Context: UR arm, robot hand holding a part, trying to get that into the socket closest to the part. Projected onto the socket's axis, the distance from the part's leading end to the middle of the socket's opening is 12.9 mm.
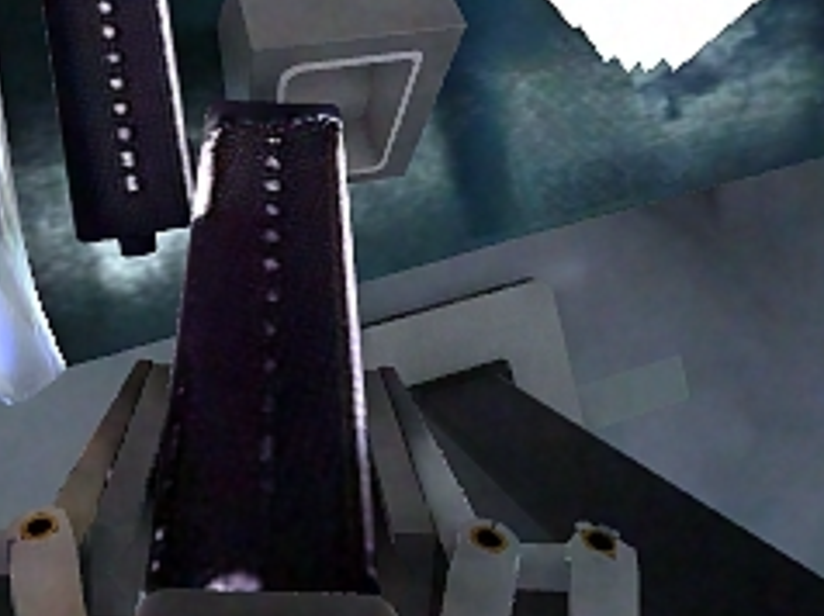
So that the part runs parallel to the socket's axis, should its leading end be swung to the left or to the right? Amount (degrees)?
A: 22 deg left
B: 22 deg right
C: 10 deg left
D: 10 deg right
C

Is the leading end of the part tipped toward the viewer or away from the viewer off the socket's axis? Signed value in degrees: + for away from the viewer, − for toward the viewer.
13

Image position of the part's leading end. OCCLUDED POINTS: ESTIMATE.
(270, 167)

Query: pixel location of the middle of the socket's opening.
(339, 125)

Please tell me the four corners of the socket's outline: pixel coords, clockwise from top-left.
(286, 73), (416, 57), (379, 166), (275, 181)

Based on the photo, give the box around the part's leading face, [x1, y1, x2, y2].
[207, 97, 339, 224]

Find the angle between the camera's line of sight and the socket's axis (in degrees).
56

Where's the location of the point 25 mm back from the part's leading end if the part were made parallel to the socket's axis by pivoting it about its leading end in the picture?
(284, 222)

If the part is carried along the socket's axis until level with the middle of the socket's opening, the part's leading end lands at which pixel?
(264, 141)
